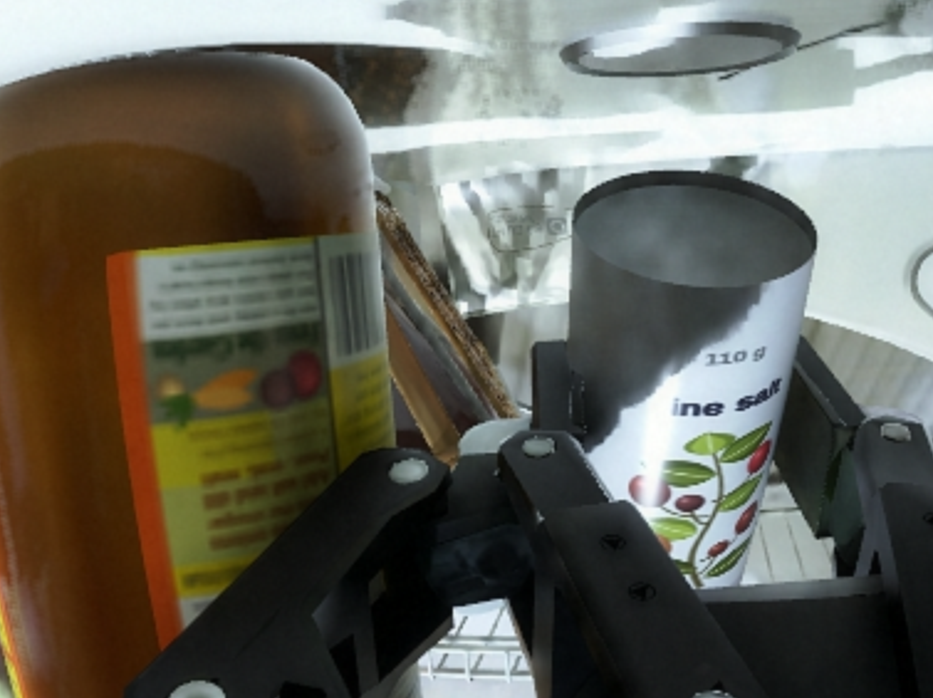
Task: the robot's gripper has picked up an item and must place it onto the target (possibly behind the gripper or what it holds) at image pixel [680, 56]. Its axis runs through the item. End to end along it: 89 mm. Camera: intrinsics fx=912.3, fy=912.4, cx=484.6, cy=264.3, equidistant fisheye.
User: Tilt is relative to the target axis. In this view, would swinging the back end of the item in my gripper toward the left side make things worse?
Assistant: Yes

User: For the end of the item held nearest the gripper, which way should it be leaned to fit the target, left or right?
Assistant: right

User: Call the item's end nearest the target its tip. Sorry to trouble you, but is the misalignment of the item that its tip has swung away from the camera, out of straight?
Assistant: No

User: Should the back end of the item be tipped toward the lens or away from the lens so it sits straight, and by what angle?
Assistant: Toward the lens, 27°

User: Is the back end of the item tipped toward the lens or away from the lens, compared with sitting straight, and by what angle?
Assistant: Away from the lens, 27°
